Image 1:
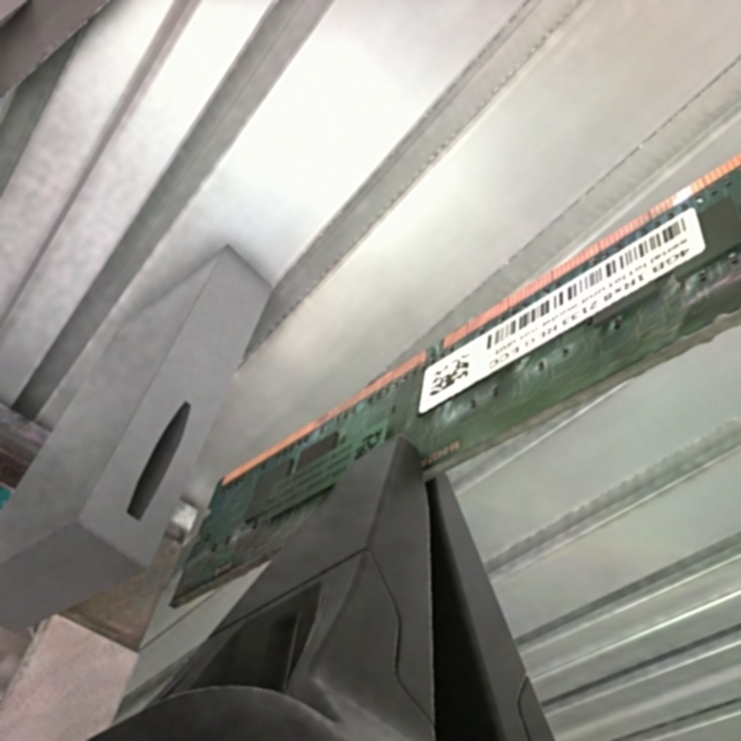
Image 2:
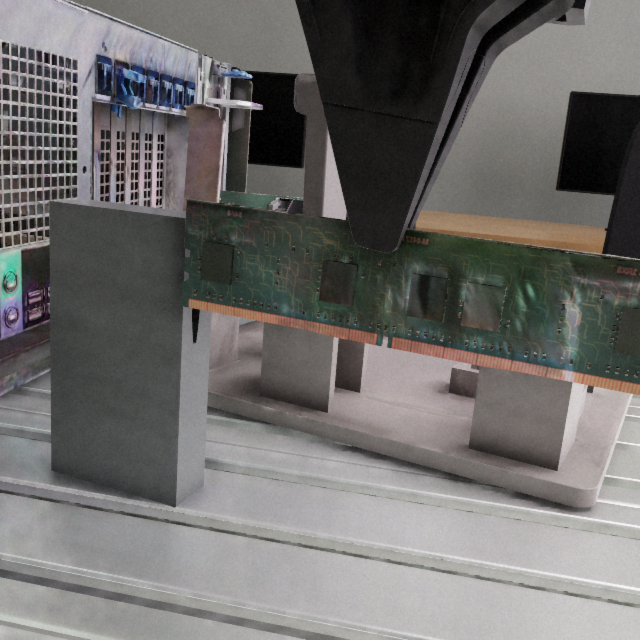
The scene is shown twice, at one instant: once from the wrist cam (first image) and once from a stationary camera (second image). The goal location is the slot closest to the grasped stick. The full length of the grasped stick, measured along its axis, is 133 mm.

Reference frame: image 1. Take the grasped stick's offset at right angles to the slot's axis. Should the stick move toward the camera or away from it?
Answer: away
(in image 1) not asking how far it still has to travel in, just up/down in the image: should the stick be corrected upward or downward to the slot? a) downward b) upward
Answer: b
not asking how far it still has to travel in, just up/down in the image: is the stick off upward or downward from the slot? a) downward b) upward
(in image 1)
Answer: a
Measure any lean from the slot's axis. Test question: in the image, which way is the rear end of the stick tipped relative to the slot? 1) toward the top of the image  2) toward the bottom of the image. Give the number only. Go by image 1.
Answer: 1
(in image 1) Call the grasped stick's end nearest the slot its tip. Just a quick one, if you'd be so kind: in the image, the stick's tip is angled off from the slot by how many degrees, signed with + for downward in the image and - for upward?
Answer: +3°
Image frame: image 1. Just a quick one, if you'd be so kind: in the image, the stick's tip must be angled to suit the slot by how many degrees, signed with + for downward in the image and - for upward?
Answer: -3°
